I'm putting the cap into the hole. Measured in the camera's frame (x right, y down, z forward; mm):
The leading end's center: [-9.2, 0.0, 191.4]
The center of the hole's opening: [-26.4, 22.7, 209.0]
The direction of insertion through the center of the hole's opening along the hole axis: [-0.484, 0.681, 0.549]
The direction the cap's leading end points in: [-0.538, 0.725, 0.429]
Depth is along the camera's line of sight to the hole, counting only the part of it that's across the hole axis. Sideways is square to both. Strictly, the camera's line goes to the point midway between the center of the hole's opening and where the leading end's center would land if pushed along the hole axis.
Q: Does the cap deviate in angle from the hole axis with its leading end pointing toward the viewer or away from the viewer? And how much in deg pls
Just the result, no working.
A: 7.8° toward

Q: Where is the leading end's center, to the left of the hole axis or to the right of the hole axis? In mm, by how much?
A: 0.9 mm right

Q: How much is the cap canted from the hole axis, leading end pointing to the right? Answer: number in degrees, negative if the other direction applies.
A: -1.5

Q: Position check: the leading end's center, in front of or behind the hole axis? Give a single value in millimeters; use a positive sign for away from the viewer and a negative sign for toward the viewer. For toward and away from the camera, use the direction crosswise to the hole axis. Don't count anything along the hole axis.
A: +0.9
